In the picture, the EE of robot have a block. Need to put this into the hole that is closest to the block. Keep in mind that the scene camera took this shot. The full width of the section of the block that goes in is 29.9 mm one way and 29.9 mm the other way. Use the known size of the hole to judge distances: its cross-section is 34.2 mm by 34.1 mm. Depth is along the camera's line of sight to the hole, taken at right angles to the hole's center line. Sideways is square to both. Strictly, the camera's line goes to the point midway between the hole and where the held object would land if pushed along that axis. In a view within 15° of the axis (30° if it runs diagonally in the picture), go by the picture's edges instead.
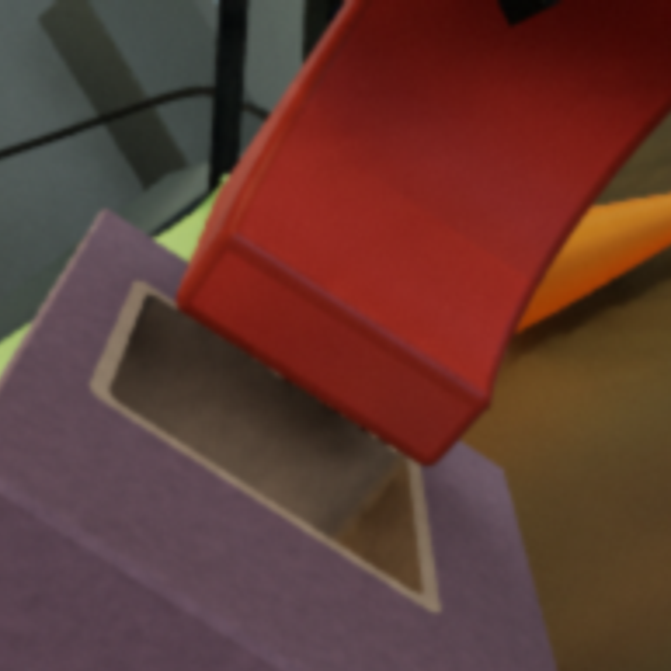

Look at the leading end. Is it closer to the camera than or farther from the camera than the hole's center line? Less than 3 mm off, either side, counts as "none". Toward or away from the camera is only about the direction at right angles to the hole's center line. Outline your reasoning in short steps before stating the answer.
Leading end at [314, 328], hole at [273, 431]
Gap along the axis ≈ 7.9 mm
Pushed straight in, it lands at [268, 390]
Its miss has a component of 29.8 px farther from the camera
Scale that way ≈ 2.92 px/mm
Offset = 29.8 / 2.92 = 10.2 mm
Final answer: Farther
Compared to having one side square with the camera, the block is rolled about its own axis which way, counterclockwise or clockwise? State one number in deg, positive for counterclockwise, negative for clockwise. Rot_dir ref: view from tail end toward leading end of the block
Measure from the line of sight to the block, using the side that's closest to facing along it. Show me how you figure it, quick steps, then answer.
Across its leading end, its midline runs from [191, 249] to [434, 406]
Square to the camera, that would run from [198, 241] to [431, 417]
So it's rolled about 11° counterclockwise
Final answer: 11
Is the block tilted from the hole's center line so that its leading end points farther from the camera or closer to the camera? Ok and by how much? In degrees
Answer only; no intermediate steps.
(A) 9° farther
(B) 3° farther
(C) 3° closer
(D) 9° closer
A
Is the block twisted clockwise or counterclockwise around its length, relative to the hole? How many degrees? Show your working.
Across its leading end, its midline runs from [191, 249] to [434, 406]
Matched to the hole, that would run from [192, 249] to [433, 407]
So it's rolled about 1° counterclockwise
Final answer: 1° counterclockwise
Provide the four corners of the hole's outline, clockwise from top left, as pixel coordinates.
[148, 290], [407, 460], [424, 599], [106, 394]
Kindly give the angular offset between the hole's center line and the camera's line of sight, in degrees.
73
